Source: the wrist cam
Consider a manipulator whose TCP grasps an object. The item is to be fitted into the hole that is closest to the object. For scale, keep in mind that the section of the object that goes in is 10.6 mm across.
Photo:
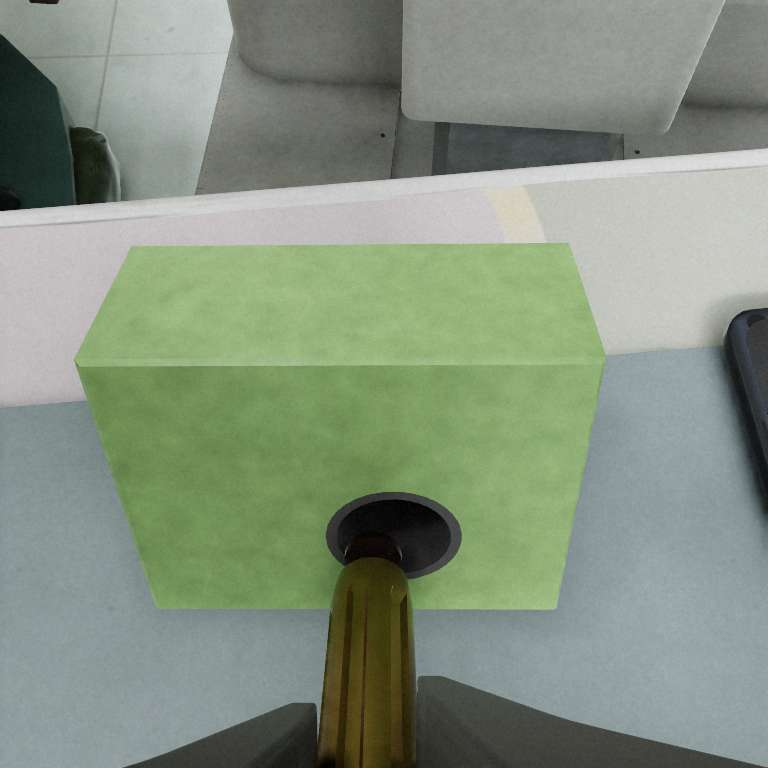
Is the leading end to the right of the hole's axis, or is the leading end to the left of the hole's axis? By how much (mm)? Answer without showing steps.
3 mm left
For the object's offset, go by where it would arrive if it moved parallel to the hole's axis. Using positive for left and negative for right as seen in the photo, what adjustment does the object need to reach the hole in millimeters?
-3 mm
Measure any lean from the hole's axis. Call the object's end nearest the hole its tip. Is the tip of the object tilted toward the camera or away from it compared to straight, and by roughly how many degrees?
Away from the camera, 14°
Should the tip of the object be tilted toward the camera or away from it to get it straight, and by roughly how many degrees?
Toward the camera, 14°
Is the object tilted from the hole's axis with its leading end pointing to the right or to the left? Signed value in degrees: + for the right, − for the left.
0
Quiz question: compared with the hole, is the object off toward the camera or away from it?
Away from it
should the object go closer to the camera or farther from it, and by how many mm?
closer to the camera, 2 mm
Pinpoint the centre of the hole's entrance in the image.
(393, 538)
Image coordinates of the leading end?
(373, 554)
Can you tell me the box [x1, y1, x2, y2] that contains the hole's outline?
[336, 499, 450, 574]
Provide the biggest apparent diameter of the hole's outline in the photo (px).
115
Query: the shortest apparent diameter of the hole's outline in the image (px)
74
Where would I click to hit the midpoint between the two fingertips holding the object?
(367, 756)
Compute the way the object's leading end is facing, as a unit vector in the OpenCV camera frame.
[0.00, -0.43, 0.91]
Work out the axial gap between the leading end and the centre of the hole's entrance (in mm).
1
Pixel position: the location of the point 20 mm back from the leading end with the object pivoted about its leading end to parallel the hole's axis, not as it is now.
(369, 685)
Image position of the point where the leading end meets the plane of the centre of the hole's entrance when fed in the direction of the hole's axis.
(373, 546)
